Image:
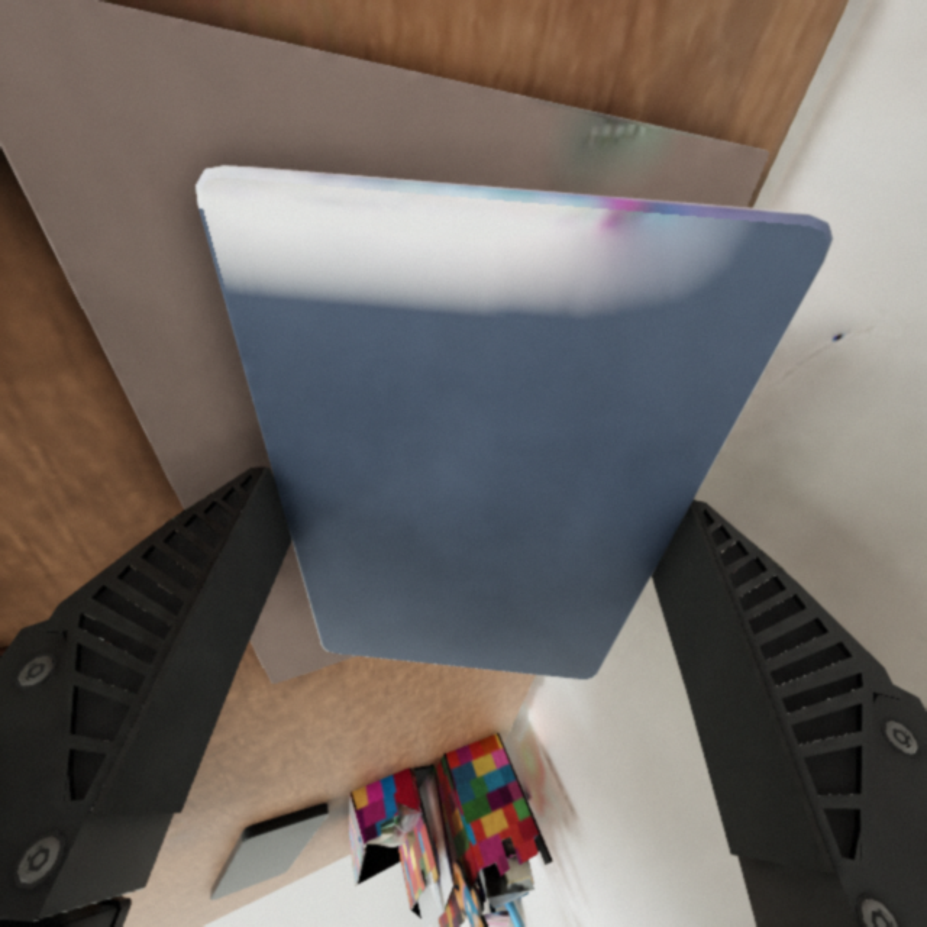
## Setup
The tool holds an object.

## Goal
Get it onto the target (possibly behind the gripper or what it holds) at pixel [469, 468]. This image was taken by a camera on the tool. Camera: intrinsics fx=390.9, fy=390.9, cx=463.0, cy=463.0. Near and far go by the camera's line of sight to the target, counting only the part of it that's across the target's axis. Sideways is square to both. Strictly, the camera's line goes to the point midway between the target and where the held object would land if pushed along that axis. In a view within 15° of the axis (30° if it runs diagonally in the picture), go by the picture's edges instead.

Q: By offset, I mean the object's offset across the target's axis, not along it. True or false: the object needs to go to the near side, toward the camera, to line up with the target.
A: False

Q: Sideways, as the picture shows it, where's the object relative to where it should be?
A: Too far left

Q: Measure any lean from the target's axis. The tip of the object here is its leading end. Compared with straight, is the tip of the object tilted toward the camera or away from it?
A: The tip is tilted 14° away from the camera.

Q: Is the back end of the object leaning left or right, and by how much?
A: Left, 22°

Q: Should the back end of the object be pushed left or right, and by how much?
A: Right, 22°

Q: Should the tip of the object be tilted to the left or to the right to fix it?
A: The tip should be tilted to the left.
